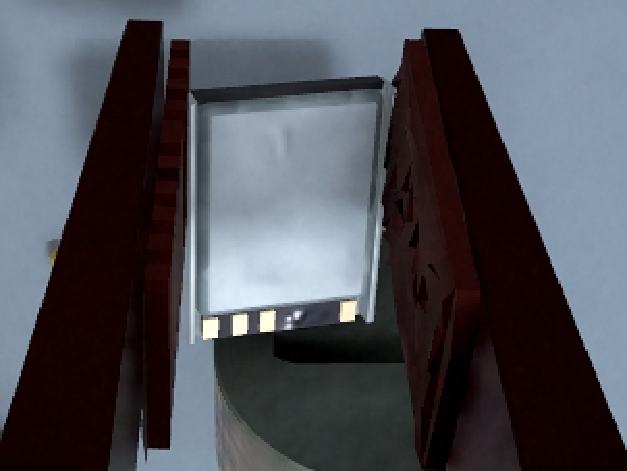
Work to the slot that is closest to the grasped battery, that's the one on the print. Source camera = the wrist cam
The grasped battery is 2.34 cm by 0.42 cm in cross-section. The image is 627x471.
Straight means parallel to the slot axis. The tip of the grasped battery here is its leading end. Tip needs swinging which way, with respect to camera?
Away from the camera.
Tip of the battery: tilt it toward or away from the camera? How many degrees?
Away, 22°
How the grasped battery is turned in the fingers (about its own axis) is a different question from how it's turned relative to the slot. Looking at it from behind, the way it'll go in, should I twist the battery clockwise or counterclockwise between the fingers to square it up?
clockwise
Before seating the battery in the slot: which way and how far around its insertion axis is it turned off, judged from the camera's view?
counterclockwise 15°
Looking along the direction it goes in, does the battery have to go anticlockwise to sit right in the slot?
No
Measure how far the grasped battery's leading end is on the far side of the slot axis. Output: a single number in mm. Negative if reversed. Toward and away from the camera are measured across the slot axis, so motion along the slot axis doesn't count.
-3.2
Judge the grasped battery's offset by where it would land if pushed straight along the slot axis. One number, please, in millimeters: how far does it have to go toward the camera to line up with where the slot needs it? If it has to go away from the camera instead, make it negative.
-3.2 mm
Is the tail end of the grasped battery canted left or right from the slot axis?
Left
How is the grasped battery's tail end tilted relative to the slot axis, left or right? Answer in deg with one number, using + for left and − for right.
+2
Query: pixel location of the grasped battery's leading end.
(278,329)
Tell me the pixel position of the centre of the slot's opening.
(371,346)
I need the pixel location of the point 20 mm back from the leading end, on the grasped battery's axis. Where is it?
(285,178)
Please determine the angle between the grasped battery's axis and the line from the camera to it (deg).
59
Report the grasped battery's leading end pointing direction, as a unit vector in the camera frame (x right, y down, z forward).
[-0.01, 0.88, 0.48]
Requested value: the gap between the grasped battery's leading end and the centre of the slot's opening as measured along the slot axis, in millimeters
5.9
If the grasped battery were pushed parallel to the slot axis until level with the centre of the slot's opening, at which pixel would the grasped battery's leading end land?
(277,357)
